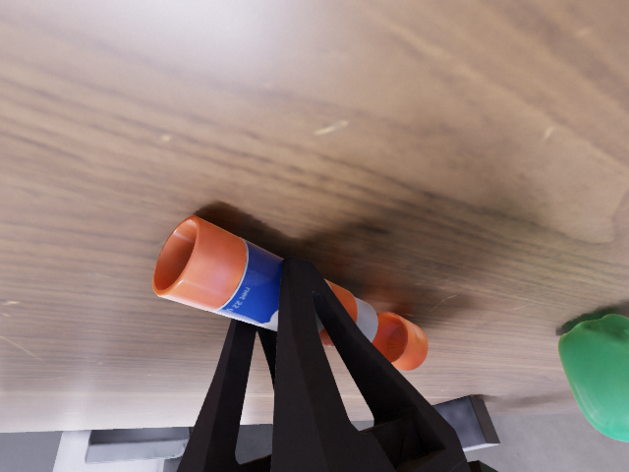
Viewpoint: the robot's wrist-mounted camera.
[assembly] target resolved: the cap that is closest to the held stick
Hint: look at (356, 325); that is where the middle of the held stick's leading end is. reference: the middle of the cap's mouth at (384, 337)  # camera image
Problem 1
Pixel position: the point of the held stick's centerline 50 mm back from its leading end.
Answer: (283, 296)
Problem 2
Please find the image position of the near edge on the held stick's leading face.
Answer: (376, 333)
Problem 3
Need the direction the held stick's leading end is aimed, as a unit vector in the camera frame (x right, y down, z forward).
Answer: [0.66, 0.40, 0.63]
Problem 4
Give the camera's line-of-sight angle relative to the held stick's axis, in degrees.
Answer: 38°
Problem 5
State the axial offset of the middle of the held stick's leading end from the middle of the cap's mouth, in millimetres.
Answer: 23 mm
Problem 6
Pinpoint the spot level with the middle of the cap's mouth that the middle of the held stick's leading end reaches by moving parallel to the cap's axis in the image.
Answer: (381, 335)
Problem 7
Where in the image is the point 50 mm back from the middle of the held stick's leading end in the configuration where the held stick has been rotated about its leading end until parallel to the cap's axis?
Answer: (284, 295)
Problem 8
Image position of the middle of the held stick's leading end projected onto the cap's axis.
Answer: (359, 326)
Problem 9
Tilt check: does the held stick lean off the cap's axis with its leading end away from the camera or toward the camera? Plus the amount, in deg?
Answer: toward, 1°
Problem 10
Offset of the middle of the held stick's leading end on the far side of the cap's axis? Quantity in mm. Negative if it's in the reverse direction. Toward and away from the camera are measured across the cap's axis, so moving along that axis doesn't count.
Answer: 2
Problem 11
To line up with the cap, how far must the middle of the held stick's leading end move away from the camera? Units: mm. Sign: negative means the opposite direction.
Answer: -2
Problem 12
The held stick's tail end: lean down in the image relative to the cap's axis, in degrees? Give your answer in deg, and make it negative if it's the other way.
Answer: 1
